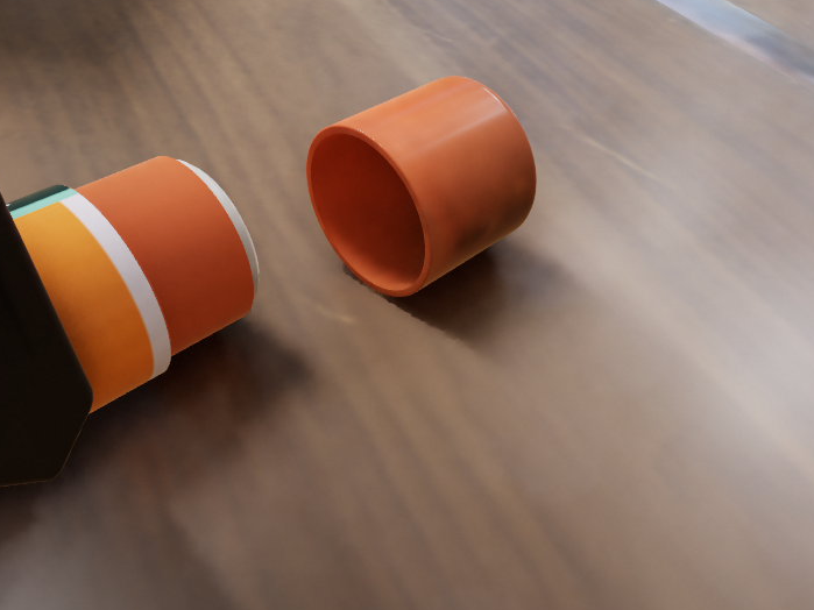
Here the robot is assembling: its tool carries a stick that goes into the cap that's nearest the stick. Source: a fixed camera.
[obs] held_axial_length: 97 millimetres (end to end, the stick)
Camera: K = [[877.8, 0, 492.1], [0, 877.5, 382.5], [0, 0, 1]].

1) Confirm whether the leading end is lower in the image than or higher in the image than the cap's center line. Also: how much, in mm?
higher, 7.4 mm
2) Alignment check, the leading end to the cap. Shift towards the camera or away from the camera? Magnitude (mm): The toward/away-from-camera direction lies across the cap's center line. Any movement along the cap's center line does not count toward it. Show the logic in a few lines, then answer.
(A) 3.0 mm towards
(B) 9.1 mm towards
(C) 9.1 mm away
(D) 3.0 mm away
Leading end at (212,233), cap at (365,215)
Gap along the axis ≈ 18.8 mm
Pushed straight in, it lands at (314,185)
Its miss has a component of 31.6 px away from the camera
Scale that way ≈ 3.47 px/mm
Offset = 31.6 / 3.47 = 9.1 mm
Answer: B
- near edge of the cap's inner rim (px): (410,194)
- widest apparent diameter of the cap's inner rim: 171 px
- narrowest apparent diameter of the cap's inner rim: 91 px
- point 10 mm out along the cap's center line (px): (313,242)
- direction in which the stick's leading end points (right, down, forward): [0.65, -0.49, 0.57]
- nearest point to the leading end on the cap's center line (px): (263,268)
